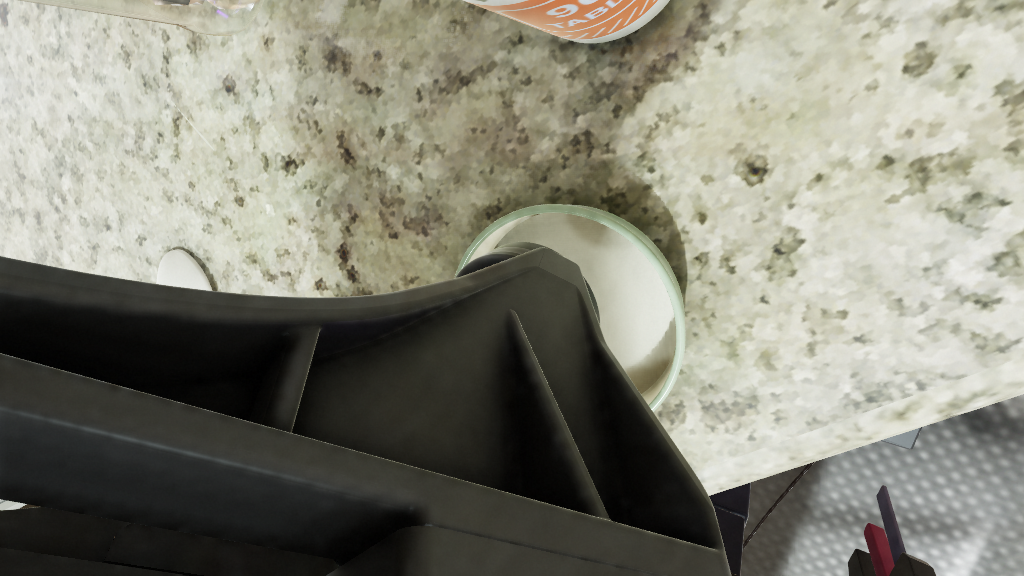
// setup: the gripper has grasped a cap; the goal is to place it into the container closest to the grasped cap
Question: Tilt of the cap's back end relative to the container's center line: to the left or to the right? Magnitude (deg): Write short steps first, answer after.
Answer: Leading end at (533, 311)
10 mm back along its center line: (514, 325)
If it were straight, that would be at (518, 322)
The difference has a component of 4.1 px to the left
At about 3.54 px/mm, that's 4.1 / 3.54 = 1.2 mm
Its back end leans asin(1.2 / 10) = 7° that way, so its leading end points to the right
=> 7° left

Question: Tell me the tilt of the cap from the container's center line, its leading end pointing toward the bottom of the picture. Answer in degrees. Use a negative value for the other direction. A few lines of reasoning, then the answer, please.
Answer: Leading end at (533, 311)
10 mm back along its center line: (514, 325)
If it were straight, that would be at (518, 322)
The difference has a component of 3.6 px toward the bottom of the picture
At about 3.58 px/mm, that's 3.6 / 3.58 = 1.0 mm
Its back end leans asin(1.0 / 10) = 6° that way, so its leading end points toward the top of the picture
=> -6

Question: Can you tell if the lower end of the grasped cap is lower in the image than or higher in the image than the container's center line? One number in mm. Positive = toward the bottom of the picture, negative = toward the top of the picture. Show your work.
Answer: Leading end at (533, 311), container at (556, 328)
Gap along the axis ≈ 12.5 mm
Pushed straight in, it lands at (548, 298)
Its miss has a component of 28.8 px toward the top of the picture
Scale that way ≈ 3.17 px/mm
Offset = 28.8 / 3.17 = 9.1 mm
=> -9.1

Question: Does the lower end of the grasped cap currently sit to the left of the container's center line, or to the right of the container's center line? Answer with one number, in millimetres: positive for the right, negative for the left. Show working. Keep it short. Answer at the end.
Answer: Leading end at (533, 311), container at (556, 328)
Gap along the axis ≈ 12.5 mm
Pushed straight in, it lands at (548, 298)
Its miss has a component of 8.4 px to the left
Scale that way ≈ 3.19 px/mm
Offset = 8.4 / 3.19 = 2.6 mm
=> -2.6

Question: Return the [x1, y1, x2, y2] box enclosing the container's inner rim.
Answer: [454, 213, 675, 434]

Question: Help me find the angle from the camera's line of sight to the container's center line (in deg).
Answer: 28

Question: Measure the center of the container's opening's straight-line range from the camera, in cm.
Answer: 16.8 cm

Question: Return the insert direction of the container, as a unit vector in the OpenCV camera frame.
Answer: [0.41, -0.26, 0.87]

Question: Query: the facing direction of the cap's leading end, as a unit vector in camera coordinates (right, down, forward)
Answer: [0.51, -0.34, 0.79]

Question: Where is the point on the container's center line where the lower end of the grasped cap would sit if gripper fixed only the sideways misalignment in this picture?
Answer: (541, 343)
